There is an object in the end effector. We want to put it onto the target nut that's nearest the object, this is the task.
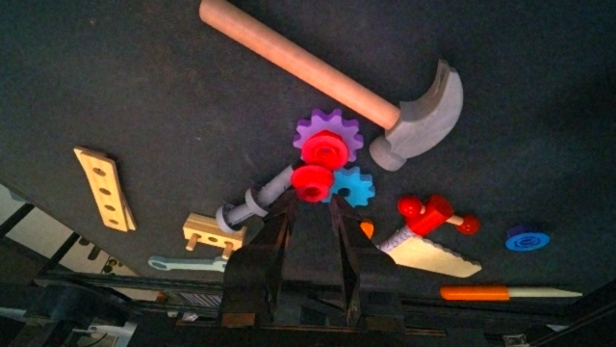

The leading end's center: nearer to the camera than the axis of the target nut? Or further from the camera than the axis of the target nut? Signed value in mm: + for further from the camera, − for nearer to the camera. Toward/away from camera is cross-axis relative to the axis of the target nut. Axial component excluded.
+22.6

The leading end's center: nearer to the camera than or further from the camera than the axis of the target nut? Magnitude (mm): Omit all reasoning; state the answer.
Further, 22.6 mm

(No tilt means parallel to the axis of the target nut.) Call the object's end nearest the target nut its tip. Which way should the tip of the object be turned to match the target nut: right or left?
Right

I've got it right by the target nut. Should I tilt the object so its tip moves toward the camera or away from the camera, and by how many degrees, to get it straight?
Tip away from the camera, 3°

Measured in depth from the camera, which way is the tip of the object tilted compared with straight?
Toward the camera

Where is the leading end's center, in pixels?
(312, 179)

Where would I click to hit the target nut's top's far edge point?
(322, 171)

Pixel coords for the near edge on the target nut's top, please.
(328, 136)

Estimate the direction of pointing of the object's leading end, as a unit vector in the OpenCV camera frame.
[0.02, -0.76, 0.65]

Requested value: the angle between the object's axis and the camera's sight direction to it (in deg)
51°

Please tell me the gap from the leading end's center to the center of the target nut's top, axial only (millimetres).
4.5 mm

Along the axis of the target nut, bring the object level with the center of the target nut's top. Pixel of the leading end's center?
(313, 175)

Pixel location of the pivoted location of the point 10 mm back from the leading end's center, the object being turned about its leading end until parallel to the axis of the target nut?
(311, 188)

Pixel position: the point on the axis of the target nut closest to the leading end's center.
(324, 159)
